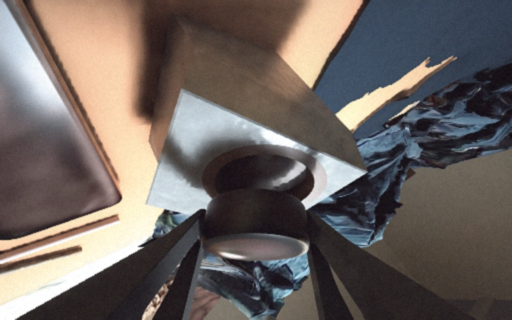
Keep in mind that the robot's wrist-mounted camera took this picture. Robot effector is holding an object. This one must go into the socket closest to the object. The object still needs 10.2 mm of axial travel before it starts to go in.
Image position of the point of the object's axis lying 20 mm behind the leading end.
(255, 249)
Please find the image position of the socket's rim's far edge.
(263, 210)
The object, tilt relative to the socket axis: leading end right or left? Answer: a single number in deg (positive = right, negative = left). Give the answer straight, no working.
0
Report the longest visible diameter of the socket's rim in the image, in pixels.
100 px
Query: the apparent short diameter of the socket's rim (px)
56 px
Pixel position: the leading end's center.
(256, 211)
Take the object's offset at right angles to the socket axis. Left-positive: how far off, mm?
4 mm
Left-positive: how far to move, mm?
-4 mm
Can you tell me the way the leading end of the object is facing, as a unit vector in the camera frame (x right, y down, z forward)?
[0.02, -0.80, 0.60]
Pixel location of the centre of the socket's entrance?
(264, 187)
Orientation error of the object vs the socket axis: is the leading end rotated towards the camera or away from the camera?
Towards
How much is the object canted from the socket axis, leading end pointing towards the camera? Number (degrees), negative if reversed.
3
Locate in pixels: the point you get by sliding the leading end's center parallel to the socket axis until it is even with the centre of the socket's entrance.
(256, 195)
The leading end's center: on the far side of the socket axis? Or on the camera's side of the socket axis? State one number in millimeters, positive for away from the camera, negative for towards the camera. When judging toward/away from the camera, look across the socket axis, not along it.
9
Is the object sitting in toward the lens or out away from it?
out
